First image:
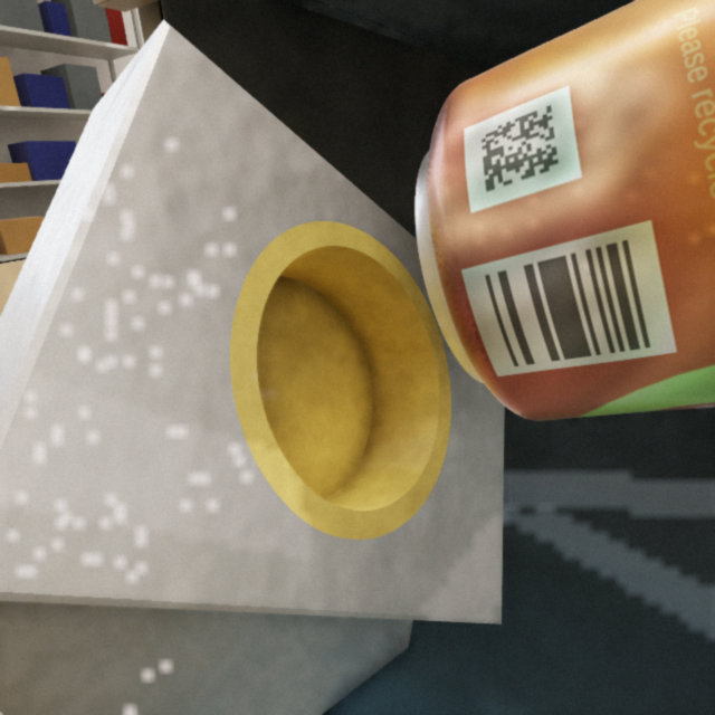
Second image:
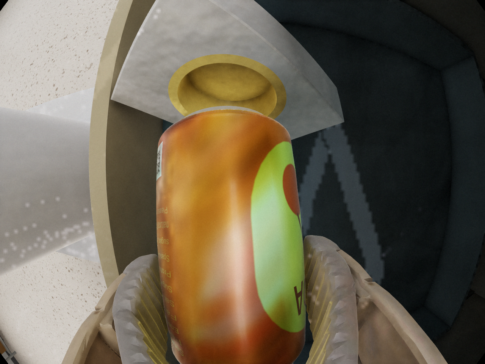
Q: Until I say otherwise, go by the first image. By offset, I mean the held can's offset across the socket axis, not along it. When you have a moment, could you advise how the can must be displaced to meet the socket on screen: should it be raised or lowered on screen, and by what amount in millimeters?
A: Lowered, 17.4 mm
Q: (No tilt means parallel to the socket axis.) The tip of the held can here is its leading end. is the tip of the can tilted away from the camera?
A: no
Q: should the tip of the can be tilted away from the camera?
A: yes
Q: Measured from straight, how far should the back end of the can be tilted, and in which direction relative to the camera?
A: 8°, toward the camera
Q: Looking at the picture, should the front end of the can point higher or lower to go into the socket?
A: lower
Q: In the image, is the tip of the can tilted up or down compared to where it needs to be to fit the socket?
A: up
